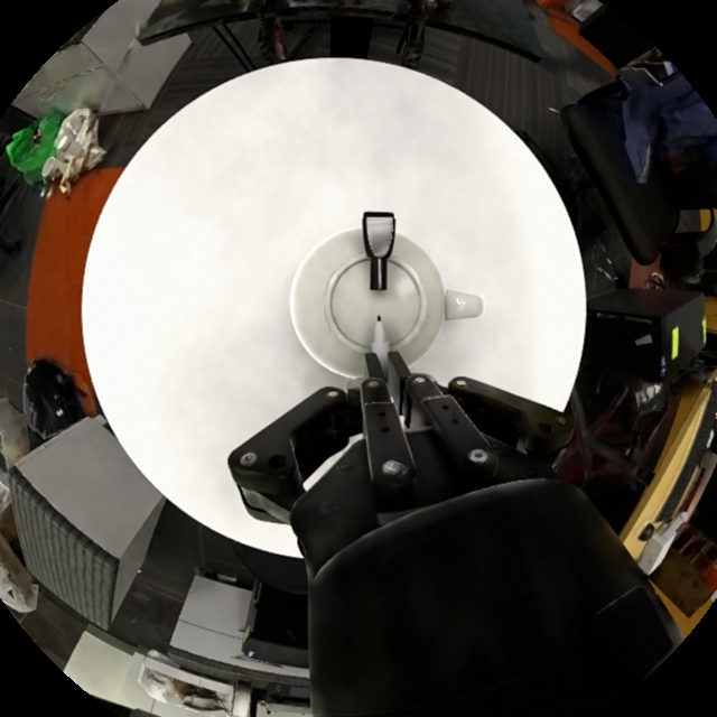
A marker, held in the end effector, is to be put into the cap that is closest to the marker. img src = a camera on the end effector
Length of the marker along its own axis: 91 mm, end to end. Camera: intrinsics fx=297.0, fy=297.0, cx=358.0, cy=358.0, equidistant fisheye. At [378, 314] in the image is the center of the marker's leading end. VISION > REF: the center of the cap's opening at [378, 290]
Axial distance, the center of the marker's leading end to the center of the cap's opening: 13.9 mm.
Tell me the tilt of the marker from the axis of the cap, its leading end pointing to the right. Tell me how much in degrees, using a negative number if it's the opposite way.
-4
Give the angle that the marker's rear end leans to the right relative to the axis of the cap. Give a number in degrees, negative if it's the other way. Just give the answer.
+4
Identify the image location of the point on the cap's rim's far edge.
[378, 290]
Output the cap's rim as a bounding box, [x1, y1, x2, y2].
[372, 290, 384, 290]
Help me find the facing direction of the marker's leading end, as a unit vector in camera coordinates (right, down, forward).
[-0.06, -0.99, -0.14]
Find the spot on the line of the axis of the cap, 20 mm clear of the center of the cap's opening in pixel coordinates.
[378, 324]
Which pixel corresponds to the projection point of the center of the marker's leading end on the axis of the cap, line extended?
[378, 314]
